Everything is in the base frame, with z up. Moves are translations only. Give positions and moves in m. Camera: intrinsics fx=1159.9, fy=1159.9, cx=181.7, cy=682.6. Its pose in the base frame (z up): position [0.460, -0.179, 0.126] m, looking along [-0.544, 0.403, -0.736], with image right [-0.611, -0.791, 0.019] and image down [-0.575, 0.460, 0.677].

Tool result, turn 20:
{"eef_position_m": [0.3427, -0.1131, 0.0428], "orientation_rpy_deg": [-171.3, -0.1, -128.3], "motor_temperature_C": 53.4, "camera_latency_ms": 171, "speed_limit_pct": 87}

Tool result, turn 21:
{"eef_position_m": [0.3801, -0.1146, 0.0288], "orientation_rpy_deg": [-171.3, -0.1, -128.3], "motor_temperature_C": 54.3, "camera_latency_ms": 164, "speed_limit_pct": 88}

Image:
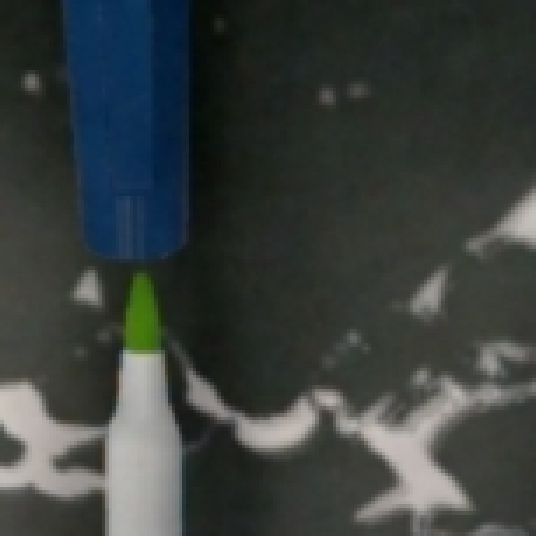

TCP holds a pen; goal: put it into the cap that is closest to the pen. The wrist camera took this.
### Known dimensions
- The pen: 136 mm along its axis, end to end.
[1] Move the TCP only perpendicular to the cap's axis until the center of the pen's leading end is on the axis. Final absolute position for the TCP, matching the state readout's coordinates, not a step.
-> [0.3806, -0.1140, 0.0225]

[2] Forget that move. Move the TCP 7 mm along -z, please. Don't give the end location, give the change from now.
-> [0.0000, 0.0000, -0.0070]
